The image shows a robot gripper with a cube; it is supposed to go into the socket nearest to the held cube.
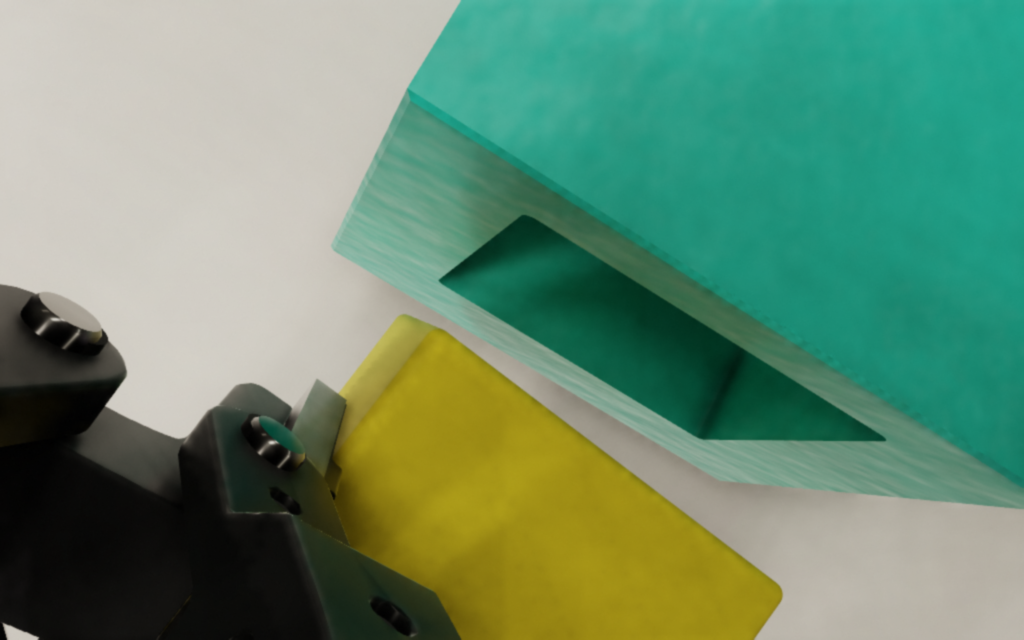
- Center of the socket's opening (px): [630, 349]
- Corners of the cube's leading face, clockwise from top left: [401, 309], [437, 323], [792, 594], [650, 498]
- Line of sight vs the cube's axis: 89 degrees
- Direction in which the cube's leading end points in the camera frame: [0.60, -0.80, 0.08]
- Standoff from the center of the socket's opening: 14.1 mm
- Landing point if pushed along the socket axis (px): [615, 336]
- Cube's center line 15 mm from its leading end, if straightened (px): [512, 533]
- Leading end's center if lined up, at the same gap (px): [583, 441]
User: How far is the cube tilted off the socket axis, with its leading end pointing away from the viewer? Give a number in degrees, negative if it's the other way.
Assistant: -7
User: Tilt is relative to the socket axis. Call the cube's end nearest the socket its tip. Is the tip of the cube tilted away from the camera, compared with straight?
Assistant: No
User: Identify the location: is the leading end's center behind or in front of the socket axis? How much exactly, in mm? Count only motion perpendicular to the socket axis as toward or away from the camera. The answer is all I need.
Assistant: 2.3 mm in front
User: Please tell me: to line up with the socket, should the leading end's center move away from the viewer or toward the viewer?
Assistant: Away
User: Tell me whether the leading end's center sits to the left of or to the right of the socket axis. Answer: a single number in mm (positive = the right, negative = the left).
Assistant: -2.6
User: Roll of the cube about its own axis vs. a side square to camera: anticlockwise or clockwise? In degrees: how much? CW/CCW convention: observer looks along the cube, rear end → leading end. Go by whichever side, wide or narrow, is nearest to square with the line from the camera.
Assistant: 16 degrees clockwise
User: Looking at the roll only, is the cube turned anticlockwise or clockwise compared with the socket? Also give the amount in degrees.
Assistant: 1 degree clockwise
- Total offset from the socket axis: 3.5 mm
